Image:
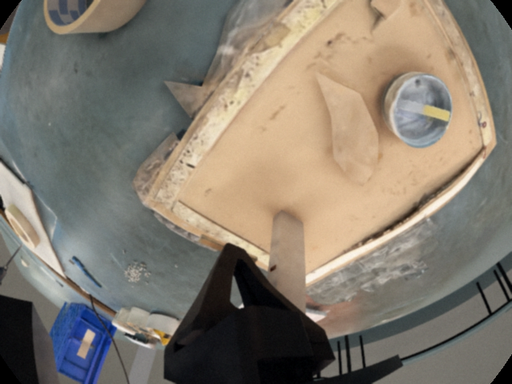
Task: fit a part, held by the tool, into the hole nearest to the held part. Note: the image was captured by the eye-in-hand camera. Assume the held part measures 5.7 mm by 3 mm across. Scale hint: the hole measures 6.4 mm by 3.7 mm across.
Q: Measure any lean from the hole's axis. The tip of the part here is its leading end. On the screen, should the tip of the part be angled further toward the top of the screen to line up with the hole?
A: No
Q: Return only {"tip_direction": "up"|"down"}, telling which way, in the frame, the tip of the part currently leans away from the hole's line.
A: {"tip_direction": "up"}
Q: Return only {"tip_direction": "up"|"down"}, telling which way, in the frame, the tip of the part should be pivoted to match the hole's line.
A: {"tip_direction": "down"}
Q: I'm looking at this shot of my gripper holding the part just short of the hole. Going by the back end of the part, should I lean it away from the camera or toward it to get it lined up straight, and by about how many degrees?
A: Away from the camera, 7°
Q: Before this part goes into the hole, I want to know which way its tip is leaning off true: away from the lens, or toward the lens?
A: Away from the lens
